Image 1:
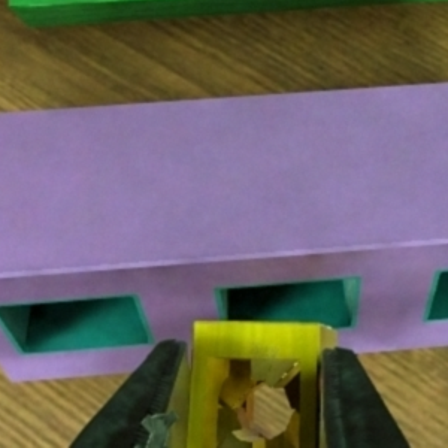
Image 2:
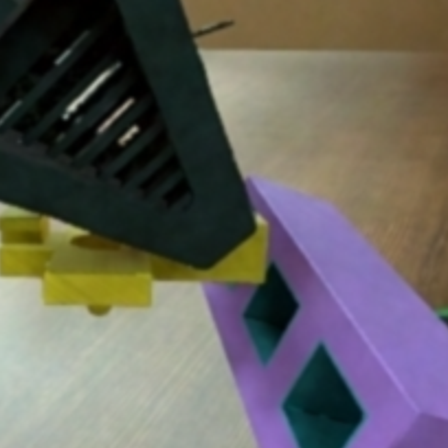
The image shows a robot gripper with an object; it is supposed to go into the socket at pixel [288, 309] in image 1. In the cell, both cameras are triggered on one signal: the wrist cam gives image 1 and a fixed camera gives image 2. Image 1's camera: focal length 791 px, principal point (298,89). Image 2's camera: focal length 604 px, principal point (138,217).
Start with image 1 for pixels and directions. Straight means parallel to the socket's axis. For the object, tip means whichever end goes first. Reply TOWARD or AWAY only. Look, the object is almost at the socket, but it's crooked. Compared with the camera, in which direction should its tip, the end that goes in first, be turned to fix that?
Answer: AWAY
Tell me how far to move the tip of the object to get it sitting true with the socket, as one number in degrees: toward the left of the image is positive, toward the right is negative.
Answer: 6°
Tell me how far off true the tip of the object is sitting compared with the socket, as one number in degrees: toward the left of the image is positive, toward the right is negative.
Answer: -6°
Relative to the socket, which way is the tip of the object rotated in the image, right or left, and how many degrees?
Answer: Right, 6 degrees
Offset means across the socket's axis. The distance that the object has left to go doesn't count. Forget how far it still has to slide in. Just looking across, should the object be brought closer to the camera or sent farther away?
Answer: farther away
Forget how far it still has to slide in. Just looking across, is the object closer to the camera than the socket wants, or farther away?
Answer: closer
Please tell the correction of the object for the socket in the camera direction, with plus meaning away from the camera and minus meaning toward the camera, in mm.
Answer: +14 mm
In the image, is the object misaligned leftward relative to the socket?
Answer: Yes
